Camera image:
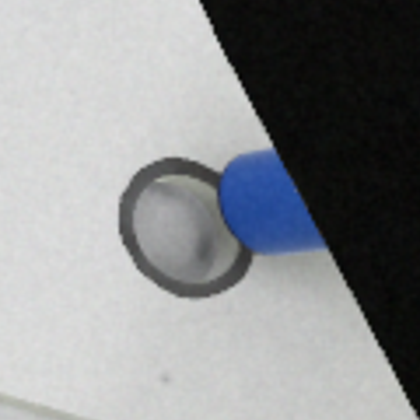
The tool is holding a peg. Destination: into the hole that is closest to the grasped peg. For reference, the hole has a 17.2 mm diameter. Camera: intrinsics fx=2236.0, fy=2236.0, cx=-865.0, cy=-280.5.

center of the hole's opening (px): (187, 228)
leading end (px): (261, 203)
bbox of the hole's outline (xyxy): [133, 174, 240, 283]
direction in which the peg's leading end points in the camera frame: [-0.21, 0.30, 0.93]
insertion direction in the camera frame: [-0.01, 0.34, 0.94]
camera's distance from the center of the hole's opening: 40.3 cm
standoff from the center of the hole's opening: 9.1 mm
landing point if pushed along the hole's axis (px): (233, 211)
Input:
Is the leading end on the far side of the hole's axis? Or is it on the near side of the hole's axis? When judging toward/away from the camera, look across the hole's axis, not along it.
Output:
far side
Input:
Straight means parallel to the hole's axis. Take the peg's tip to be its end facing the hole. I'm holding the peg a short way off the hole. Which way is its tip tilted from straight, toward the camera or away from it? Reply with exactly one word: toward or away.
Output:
toward
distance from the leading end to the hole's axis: 8.3 mm
